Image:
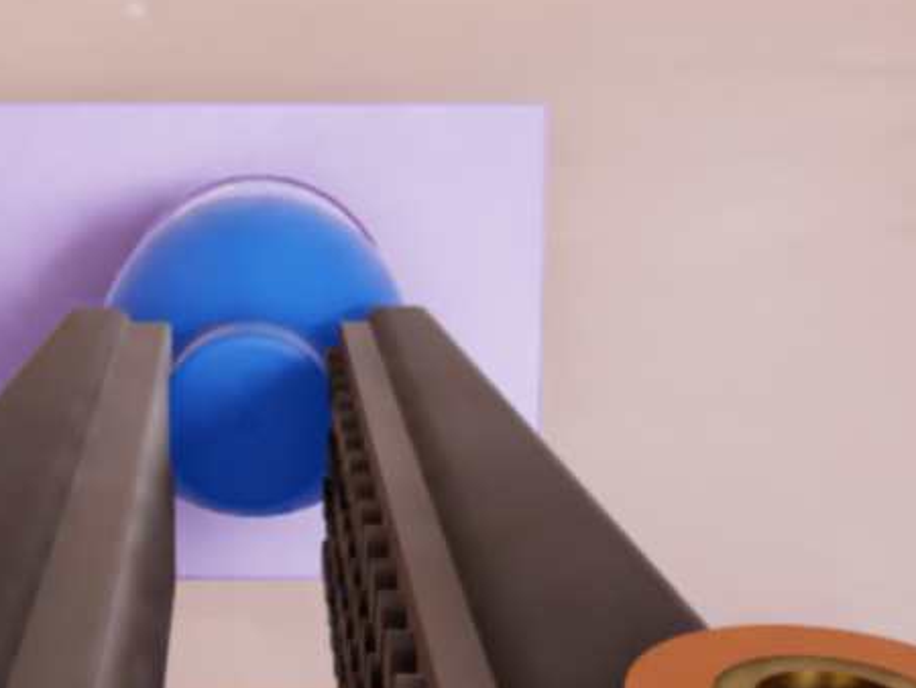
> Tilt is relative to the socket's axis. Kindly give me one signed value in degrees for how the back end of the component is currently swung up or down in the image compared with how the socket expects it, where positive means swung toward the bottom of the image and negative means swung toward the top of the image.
+15°
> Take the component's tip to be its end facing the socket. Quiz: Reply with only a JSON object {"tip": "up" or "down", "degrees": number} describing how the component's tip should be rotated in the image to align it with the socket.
{"tip": "down", "degrees": 15}
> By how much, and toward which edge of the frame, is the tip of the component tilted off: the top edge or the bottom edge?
15° toward the top edge
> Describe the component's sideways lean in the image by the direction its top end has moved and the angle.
Left, 3°
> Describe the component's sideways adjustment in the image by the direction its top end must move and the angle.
Right, 3°
